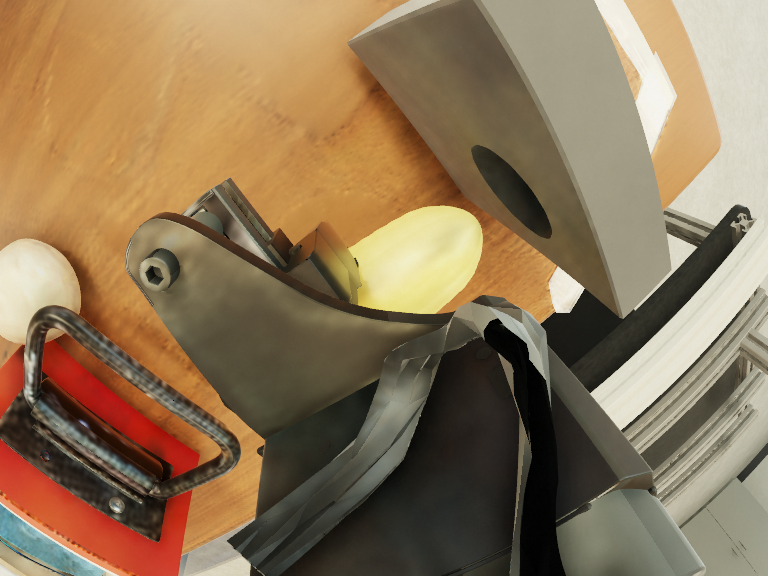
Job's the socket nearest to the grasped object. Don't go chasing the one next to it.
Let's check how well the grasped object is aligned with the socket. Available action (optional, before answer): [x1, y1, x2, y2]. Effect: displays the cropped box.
[320, 90, 600, 370]
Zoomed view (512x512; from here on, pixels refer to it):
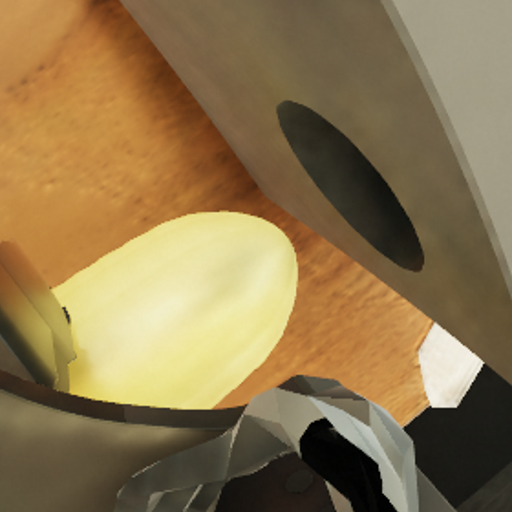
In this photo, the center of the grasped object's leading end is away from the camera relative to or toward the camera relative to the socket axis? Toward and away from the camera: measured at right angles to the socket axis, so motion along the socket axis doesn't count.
Away
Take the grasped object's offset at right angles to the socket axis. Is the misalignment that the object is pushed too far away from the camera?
Yes
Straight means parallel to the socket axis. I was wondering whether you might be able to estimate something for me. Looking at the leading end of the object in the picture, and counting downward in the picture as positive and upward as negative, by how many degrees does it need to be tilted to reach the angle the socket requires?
-3°
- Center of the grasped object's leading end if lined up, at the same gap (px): [300, 228]
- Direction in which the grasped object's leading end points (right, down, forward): [0.80, -0.59, -0.11]
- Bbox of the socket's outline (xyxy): [276, 100, 424, 271]
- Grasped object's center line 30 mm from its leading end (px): [132, 352]
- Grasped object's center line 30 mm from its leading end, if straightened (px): [140, 360]
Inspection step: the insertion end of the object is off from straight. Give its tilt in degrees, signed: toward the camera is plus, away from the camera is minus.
-2°
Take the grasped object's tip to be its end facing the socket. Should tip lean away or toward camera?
toward
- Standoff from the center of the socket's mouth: 9.1 mm
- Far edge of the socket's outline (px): [330, 203]
